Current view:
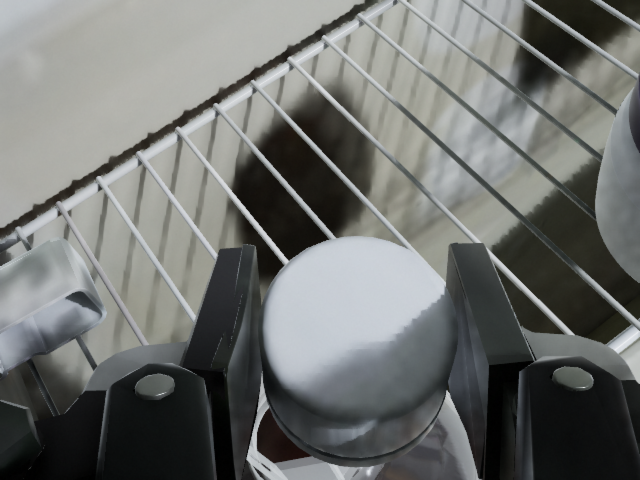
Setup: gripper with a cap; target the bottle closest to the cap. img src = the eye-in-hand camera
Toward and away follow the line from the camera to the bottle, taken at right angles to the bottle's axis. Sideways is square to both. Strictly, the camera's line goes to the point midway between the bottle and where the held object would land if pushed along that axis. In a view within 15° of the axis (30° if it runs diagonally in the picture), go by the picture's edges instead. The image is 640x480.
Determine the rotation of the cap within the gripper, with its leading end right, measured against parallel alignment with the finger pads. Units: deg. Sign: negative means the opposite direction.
1
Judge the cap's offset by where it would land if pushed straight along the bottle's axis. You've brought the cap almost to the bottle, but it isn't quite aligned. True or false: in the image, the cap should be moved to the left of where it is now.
True
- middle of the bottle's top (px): (292, 396)
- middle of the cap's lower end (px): (354, 373)
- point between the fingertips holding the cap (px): (351, 295)
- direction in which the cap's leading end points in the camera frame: [0.05, 0.53, 0.85]
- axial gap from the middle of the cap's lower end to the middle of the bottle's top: 4 mm
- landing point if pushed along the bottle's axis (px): (357, 382)
